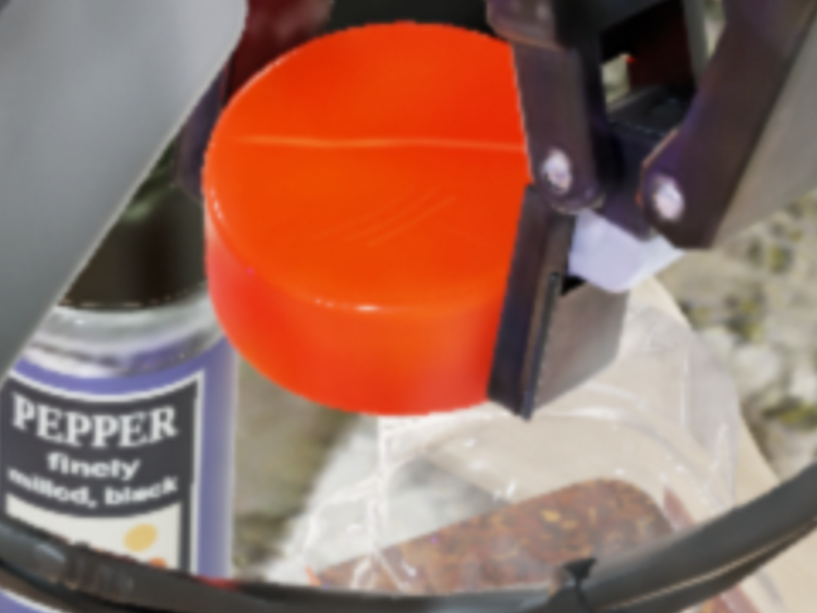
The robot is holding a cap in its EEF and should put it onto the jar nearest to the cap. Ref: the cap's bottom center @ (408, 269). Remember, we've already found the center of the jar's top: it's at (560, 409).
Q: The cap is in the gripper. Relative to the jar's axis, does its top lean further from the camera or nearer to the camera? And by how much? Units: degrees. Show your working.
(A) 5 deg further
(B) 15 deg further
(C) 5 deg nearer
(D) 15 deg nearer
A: Bottom at (408, 269)
20 mm back along its center line: (404, 172)
If it were straight, that would be at (414, 164)
The difference has a component of 8.6 px nearer to the camera
At about 4.92 px/mm, that's 8.6 / 4.92 = 1.7 mm
Its top leans asin(1.7 / 20) = 5° that way, so its bottom points further from the camera
=> C

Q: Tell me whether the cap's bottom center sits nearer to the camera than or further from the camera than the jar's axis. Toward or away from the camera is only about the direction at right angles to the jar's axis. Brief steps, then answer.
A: Bottom at (408, 269), jar at (560, 409)
Gap along the axis ≈ 5.9 mm
Pushed straight on, it lands at (406, 299)
Its miss has a component of 99.5 px further from the camera
Scale that way ≈ 4.99 px/mm
Offset = 99.5 / 4.99 = 19.9 mm
=> Further

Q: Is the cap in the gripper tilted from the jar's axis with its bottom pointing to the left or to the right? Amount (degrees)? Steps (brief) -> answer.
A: Bottom at (408, 269)
20 mm back along its center line: (404, 172)
If it were straight, that would be at (414, 164)
The difference has a component of 9.5 px to the left
At about 7.26 px/mm, that's 9.5 / 7.26 = 1.3 mm
Its top leans asin(1.3 / 20) = 4° that way, so its bottom points to the right
=> 4 deg right

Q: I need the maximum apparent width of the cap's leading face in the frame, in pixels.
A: 402

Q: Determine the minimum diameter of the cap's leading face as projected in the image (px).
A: 297

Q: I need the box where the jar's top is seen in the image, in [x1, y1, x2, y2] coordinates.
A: [380, 284, 741, 538]

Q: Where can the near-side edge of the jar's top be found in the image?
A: (553, 540)

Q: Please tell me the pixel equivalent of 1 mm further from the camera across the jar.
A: 5.1
